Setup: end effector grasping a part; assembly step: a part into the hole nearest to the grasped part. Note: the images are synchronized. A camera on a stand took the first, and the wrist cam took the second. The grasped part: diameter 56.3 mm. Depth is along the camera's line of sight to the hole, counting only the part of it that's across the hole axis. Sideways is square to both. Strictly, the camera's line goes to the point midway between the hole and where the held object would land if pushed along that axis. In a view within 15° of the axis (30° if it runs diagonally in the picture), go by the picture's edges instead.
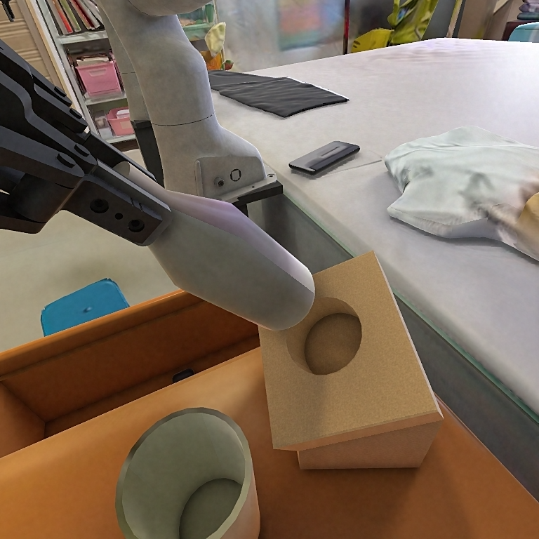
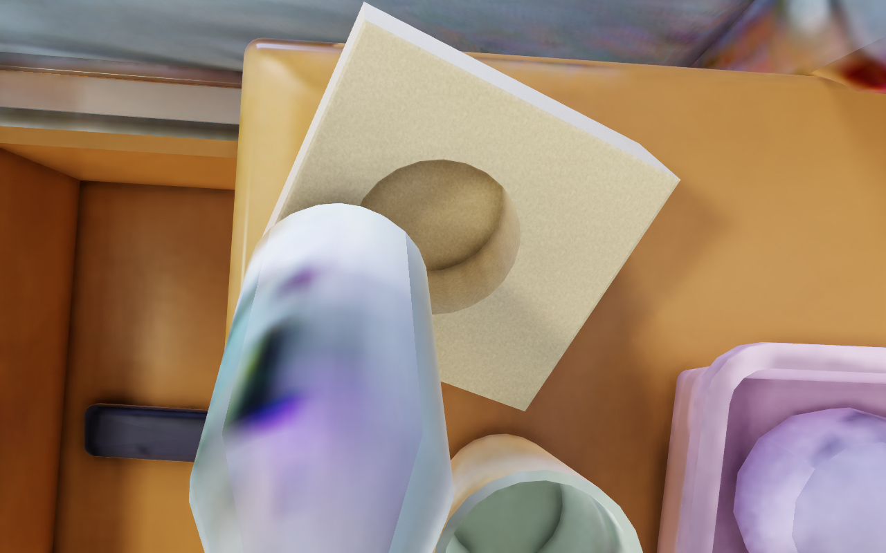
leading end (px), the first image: x=285, y=297
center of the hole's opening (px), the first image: x=322, y=334
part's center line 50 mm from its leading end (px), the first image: x=247, y=272
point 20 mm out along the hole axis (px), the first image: x=311, y=325
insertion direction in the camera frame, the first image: [0.48, 0.45, 0.75]
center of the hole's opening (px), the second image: x=436, y=241
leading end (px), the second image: x=339, y=272
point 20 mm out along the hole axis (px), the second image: x=442, y=266
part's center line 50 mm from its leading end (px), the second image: x=332, y=372
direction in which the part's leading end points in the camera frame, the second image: [-0.09, -0.54, 0.84]
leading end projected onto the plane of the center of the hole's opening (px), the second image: x=340, y=246
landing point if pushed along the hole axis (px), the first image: x=296, y=306
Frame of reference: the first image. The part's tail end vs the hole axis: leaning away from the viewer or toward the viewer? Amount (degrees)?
away, 1°
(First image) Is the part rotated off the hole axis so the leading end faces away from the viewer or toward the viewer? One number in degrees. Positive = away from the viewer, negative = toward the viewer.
-1
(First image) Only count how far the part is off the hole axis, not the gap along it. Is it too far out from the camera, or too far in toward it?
Too far out from the camera, 33.5 mm.
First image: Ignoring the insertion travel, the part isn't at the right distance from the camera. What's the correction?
Bring it closer to the camera.
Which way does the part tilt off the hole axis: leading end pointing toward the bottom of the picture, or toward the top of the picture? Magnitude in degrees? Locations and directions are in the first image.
up, 5°
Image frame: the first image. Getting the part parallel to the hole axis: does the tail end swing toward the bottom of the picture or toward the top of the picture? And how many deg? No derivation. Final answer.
up, 5°
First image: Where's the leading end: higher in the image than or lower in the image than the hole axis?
higher
